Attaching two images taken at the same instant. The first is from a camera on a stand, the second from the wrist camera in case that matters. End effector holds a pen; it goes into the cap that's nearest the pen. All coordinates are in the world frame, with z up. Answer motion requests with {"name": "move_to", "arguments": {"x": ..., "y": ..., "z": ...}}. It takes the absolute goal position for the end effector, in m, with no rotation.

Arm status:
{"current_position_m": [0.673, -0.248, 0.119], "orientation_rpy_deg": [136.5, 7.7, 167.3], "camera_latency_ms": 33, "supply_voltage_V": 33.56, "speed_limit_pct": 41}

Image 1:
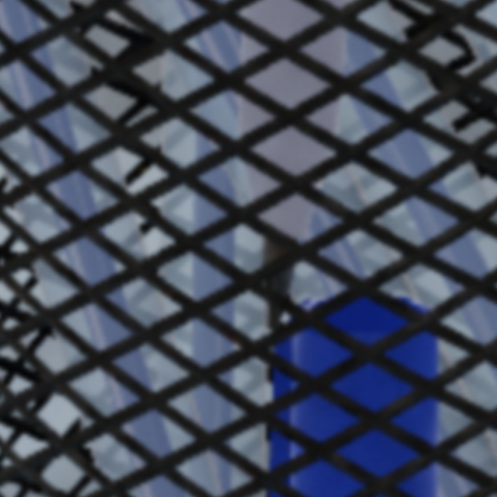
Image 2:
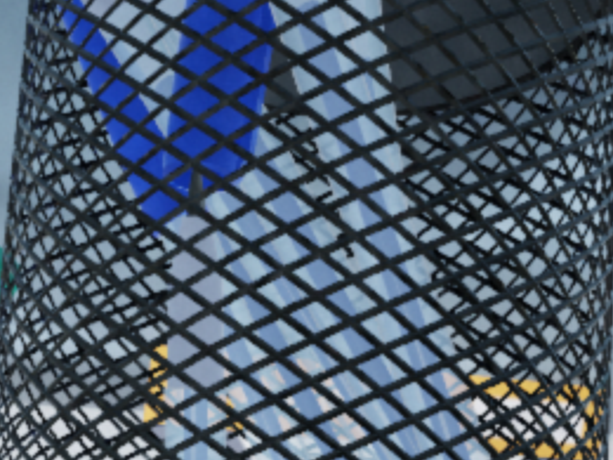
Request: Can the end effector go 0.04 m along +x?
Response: {"name": "move_to", "arguments": {"x": 0.713, "y": -0.248, "z": 0.119}}
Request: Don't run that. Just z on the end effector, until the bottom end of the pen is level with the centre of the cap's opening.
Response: {"name": "move_to", "arguments": {"x": 0.673, "y": -0.248, "z": 0.117}}
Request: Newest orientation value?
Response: [136.5, 7.7, 167.3]
